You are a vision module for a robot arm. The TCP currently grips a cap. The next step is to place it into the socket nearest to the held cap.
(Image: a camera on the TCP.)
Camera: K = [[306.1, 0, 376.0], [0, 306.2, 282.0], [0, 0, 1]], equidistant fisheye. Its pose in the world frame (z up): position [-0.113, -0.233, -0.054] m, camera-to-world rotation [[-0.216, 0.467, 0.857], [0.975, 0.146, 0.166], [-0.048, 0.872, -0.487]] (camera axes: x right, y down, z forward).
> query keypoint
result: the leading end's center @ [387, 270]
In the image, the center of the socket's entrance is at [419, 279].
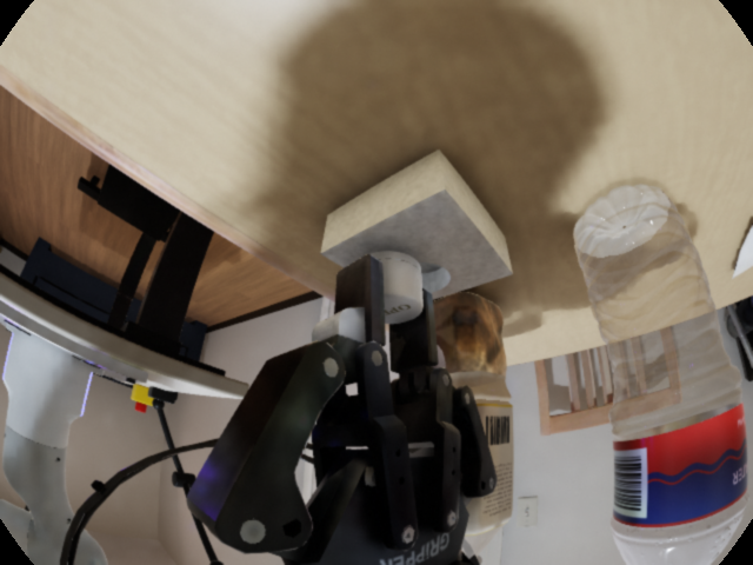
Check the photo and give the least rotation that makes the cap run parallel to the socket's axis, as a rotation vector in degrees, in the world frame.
[2, 3, 0]
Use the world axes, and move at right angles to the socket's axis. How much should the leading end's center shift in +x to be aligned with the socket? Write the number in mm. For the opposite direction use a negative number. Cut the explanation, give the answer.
8.1
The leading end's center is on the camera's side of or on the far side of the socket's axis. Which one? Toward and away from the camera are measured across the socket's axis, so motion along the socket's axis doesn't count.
Camera's side
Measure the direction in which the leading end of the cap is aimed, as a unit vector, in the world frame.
[0.05, -0.04, -1.00]
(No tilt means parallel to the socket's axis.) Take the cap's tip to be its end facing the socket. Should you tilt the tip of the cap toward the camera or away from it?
toward
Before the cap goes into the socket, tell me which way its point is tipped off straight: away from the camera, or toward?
Away
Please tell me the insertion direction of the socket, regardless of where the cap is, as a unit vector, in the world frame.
[0.00, 0.00, -1.00]
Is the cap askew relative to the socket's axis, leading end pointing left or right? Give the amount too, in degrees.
Left, 3°
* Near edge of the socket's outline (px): [420, 262]
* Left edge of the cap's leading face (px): [354, 272]
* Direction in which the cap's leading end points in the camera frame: [0.00, -0.85, 0.52]
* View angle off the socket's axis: 60°
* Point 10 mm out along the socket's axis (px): [419, 297]
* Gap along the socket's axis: 2.9 mm
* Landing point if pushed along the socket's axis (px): [387, 265]
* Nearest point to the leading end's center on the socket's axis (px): [419, 284]
